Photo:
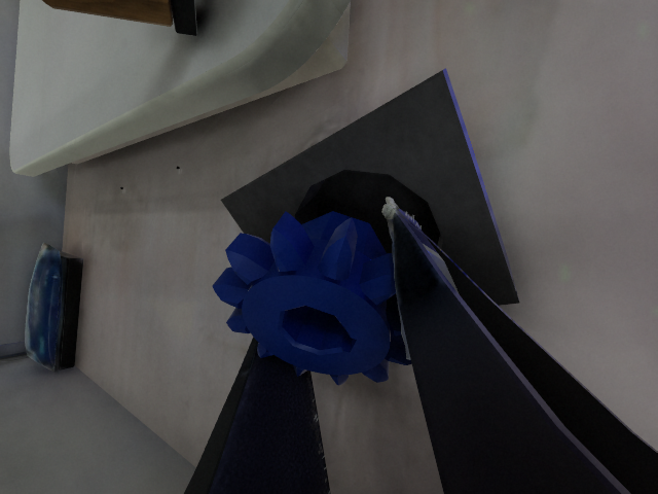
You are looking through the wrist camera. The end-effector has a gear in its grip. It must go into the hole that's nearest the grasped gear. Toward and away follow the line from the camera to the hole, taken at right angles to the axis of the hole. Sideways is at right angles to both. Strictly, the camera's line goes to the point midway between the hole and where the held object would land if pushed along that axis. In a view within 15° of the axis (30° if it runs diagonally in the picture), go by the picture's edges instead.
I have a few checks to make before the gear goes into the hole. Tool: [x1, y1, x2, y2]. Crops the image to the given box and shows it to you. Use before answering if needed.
[190, 80, 480, 370]
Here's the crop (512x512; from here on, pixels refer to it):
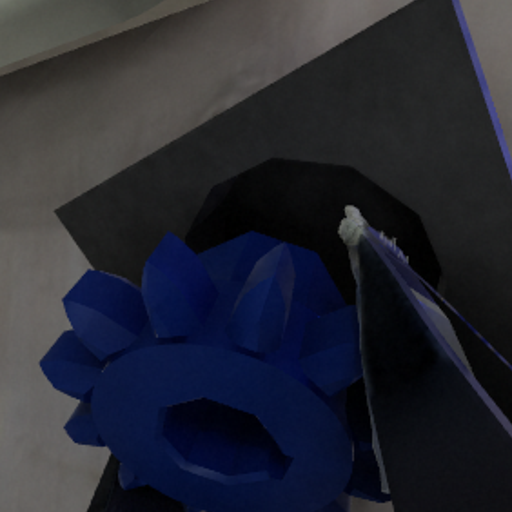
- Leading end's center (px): (263, 301)
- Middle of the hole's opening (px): (302, 288)
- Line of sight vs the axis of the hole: 35 degrees
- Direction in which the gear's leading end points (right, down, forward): [0.23, -0.59, 0.78]
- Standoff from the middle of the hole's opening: 4 mm
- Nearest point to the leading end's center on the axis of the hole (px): (296, 301)
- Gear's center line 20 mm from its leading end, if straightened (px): (217, 377)
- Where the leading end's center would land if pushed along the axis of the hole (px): (271, 289)

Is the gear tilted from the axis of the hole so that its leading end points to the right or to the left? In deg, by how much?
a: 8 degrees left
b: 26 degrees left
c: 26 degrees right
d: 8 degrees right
a

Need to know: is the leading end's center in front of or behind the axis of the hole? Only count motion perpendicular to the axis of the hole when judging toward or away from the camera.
Behind
